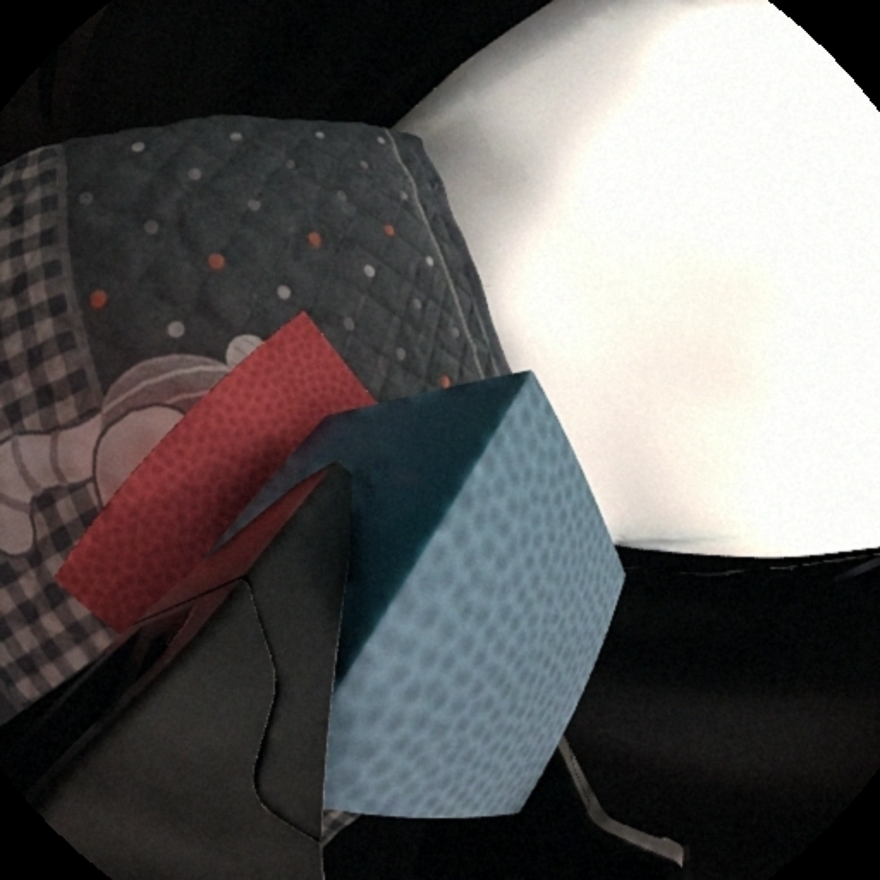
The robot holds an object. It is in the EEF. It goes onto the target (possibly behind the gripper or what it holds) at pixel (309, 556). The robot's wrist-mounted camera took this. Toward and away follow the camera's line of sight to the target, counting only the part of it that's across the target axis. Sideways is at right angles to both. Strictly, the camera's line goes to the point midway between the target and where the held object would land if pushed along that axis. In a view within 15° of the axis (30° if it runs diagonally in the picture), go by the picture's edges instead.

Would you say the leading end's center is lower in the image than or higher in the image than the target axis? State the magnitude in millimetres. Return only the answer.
1.9 mm lower

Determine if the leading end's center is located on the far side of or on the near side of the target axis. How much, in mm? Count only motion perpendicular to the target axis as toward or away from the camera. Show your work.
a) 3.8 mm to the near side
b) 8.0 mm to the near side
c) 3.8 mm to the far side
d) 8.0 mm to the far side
Leading end at [332, 574], target at [309, 556]
Gap along the axis ≈ 8.9 mm
Pushed straight on, it lands at [317, 567]
Its miss has a component of 11.9 px to the far side
Scale that way ≈ 3.15 px/mm
Offset = 11.9 / 3.15 = 3.8 mm
Answer: c

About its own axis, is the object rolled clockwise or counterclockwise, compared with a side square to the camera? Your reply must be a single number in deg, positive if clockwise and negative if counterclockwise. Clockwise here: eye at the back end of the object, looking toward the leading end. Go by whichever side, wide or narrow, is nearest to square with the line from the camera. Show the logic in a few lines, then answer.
Across its leading end, its midline runs from [269, 663] to [392, 489]
Square to the camera, that would run from [287, 671] to [379, 477]
So it's rolled about 11° clockwise
Answer: 11

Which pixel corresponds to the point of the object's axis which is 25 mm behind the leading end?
[389, 600]

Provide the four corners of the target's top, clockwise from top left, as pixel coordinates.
[304, 308], [475, 523], [341, 748], [50, 581]

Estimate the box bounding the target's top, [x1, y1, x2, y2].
[50, 308, 475, 748]

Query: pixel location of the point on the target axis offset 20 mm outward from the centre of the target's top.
[345, 571]

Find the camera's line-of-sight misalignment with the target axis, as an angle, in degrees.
27

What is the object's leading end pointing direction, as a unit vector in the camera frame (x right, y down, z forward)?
[-0.70, 0.06, 0.71]

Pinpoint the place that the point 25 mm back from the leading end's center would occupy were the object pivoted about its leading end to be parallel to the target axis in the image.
[389, 598]
